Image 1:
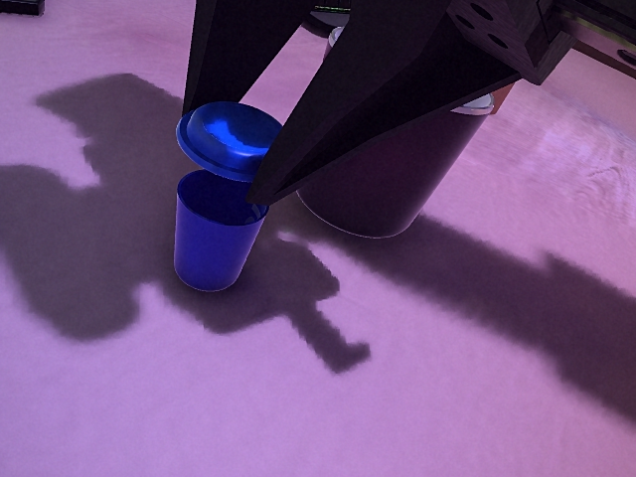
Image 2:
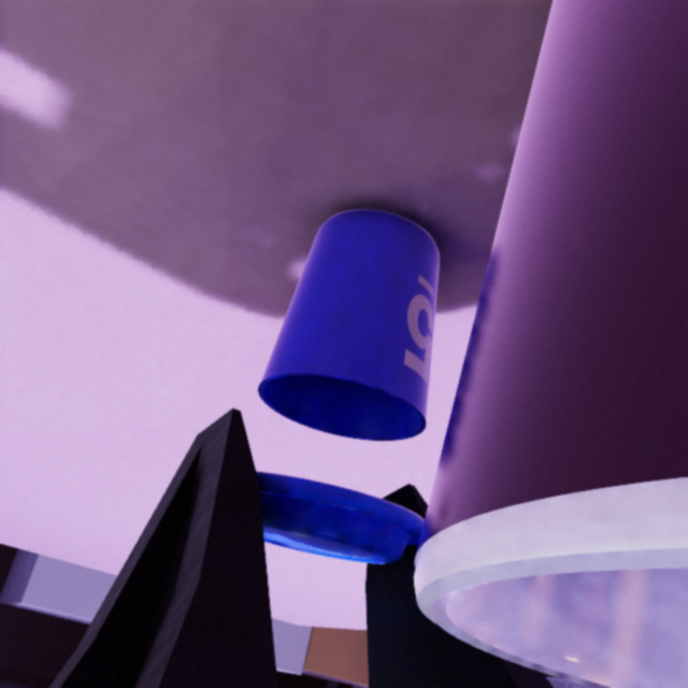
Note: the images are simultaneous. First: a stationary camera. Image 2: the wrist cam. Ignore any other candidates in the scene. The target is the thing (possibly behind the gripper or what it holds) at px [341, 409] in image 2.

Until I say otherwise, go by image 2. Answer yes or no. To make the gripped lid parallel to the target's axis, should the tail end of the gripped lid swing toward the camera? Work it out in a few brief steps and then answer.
If it were straight, the gripped lid would be seen about 77° from end-on
It's seen about 81° from end-on
Its tail end leans 81 - 77 = 4° away from the camera, so its leading end points toward the camera
Answer: yes
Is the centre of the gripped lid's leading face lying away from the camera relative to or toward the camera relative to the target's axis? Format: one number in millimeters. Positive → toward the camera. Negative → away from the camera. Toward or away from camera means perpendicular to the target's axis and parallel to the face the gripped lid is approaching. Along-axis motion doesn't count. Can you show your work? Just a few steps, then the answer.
Image 2: leading end at [317, 500], target at [341, 409]
Image 1: leading end at [238, 145], target at [224, 195]
Let g be the gap along the axis, d the offset away from image 2's camera, and s the offset to the right in image 2
s ≈ -0.5 mm
In image 2 it looks 15.6 mm out along the axis: 0.94 g + 0.33 d = 15.6
In image 1 it looks 16.5 mm out along the axis: 0.81 g - 0.57 d - 0.14 s = 16.5
Solving: g = 17.8 mm, d = -3.5 mm
Answer: 3.5
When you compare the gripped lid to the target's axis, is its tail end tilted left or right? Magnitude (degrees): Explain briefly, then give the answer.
Leading end at [317, 500]
10 mm back along its center line: [304, 561]
If it were straight, that would be at [303, 561]
The difference has a component of 0.4 px right
At about 6.19 px/mm, that's 0.4 / 6.19 = 0.1 mm
Its tail end leans asin(0.1 / 10) = 1° that way, so its leading end points left
Answer: 1 degree right
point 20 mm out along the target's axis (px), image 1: [237, 144]
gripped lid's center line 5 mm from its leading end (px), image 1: [241, 132]
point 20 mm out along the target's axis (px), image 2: [316, 518]
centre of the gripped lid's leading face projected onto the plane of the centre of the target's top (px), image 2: [339, 402]
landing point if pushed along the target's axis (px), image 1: [227, 190]
